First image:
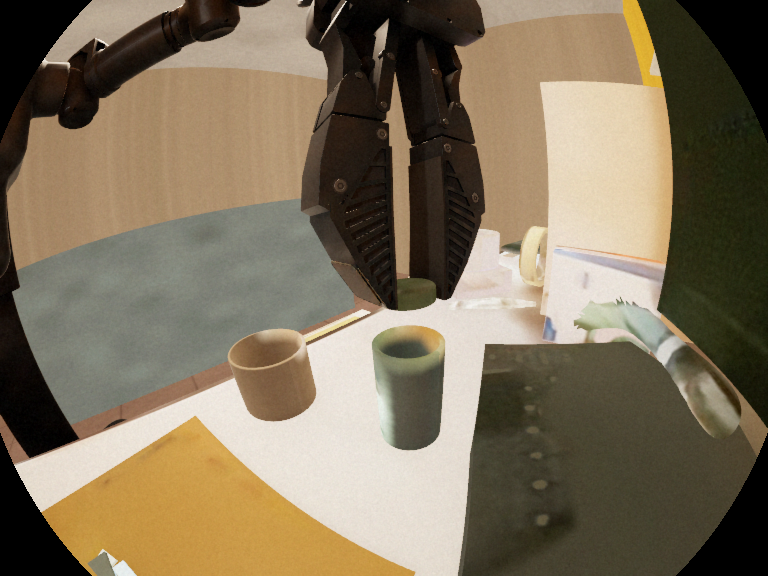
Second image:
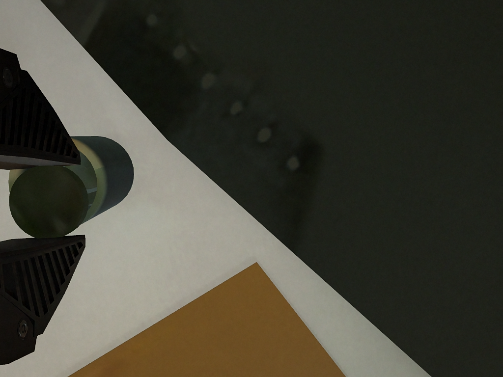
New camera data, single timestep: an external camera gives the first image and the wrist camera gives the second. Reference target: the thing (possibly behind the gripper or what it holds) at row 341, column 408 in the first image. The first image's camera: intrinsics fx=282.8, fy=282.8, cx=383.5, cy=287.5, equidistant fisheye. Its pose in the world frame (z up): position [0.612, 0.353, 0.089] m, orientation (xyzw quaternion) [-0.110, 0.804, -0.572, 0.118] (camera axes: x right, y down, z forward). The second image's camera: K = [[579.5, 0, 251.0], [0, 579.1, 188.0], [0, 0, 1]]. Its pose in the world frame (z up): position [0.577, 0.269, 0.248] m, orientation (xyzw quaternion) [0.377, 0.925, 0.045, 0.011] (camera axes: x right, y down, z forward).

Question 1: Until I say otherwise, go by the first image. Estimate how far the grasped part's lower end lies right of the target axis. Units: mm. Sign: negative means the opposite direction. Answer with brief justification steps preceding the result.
Leading end at (407, 300), target at (408, 341)
Gap along the axis ≈ 25.7 mm
Pushed straight in, it lands at (409, 349)
Its miss has a component of 0.8 px right
Scale that way ≈ 1.99 px/mm
Offset = 0.8 / 1.99 = 0.4 mm
Answer: 0.4
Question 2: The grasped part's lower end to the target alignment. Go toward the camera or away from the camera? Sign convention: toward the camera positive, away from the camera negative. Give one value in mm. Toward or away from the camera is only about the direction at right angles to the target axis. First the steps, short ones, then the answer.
The first image: leading end at (407, 300), target at (408, 341)
The second image: leading end at (52, 200), target at (55, 183)
Let g be the gap along the axis, d the offset away from the first image's camera, and s the offset to the right in the first image
s ≈ 0.4 mm
In the first image it looks 18.4 mm out along the axis: 0.87 g + 0.49 d = 18.4
In the second image it looks 5.5 mm across the axis (down is positive): -0.72 d - 0.7 s = 5.5
Solving: g = 25.7 mm, d = -8.0 mm
Answer: -8.0
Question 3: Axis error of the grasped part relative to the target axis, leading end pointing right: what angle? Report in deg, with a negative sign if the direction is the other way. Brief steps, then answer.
Leading end at (407, 300)
10 mm back along its center line: (406, 279)
If it were straight, that would be at (406, 279)
The difference has a component of 0.8 px left
At about 2.26 px/mm, that's 0.8 / 2.26 = 0.4 mm
Its rear end leans asin(0.4 / 10) = 2° that way, so its leading end points right
Answer: 2
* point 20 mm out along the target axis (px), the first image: (407, 305)
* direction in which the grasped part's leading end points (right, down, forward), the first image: [0.10, 0.95, 0.29]
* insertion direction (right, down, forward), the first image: [0.06, 0.95, 0.32]
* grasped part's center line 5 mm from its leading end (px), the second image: (47, 202)
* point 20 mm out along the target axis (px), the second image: (38, 188)
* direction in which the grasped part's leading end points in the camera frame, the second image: [0.02, -0.11, 0.99]
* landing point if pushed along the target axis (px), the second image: (73, 193)
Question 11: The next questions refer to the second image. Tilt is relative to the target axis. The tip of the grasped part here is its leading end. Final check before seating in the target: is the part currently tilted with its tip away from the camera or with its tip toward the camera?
It is tilted with its tip 2° toward the camera.
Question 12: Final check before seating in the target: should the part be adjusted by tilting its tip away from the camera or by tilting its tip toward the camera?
It should be adjusted by tilting its tip 2° away from the camera.
